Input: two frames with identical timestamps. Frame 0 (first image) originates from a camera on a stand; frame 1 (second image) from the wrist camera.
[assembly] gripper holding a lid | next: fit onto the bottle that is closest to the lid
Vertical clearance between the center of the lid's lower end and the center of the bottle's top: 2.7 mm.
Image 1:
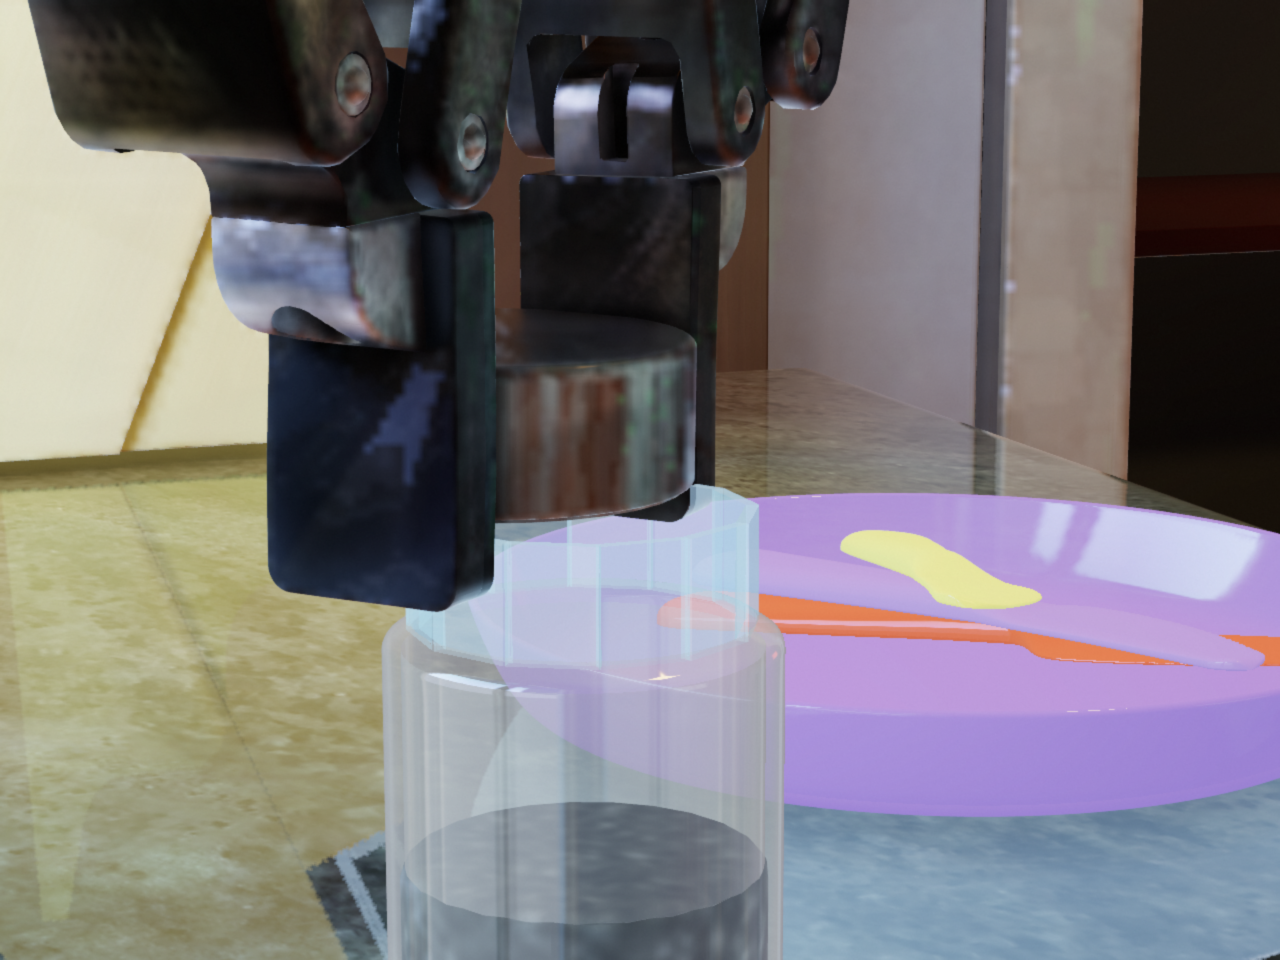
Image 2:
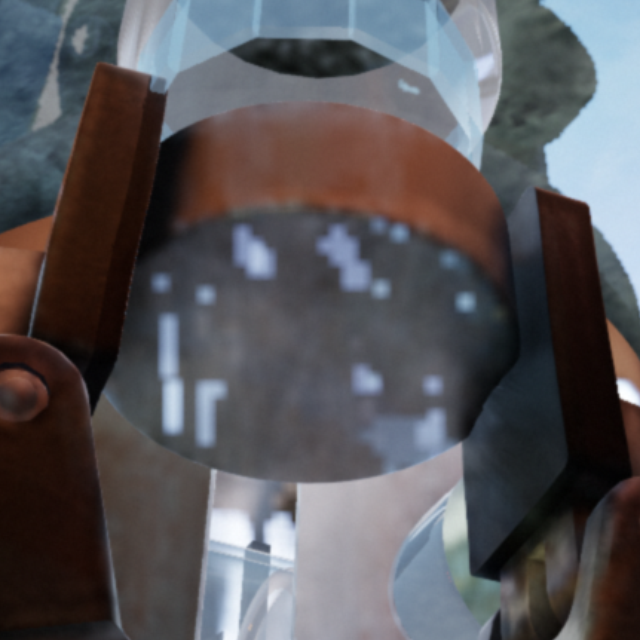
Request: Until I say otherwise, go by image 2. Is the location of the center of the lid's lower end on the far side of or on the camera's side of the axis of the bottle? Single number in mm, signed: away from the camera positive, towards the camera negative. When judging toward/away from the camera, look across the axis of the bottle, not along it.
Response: 9.8

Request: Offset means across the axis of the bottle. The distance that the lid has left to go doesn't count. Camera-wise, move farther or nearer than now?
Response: Nearer

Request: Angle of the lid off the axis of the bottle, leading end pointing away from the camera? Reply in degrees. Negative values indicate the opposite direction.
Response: 1

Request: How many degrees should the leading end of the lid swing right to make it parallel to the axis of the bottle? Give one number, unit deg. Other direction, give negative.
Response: 0

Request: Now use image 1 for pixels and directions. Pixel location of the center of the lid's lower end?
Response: [489, 481]

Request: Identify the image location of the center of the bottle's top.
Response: [582, 508]

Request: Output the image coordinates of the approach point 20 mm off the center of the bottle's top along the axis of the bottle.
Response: [581, 318]

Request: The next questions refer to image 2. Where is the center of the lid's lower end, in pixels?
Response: [309, 252]

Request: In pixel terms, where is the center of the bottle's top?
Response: [306, 168]

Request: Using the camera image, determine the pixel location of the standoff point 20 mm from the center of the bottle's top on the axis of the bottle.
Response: [298, 315]

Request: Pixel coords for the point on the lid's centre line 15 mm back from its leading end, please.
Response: [305, 361]

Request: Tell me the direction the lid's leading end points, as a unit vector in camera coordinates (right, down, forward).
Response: [-0.02, -0.72, 0.70]

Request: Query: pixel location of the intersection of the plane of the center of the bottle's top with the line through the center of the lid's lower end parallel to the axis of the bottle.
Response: [310, 234]

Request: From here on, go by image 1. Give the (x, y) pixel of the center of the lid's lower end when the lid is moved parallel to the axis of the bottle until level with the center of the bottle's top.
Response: [489, 506]

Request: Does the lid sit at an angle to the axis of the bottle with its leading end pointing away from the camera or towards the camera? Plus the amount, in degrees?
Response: 0 degrees

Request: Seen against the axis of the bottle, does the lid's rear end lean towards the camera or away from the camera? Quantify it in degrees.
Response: 0 degrees
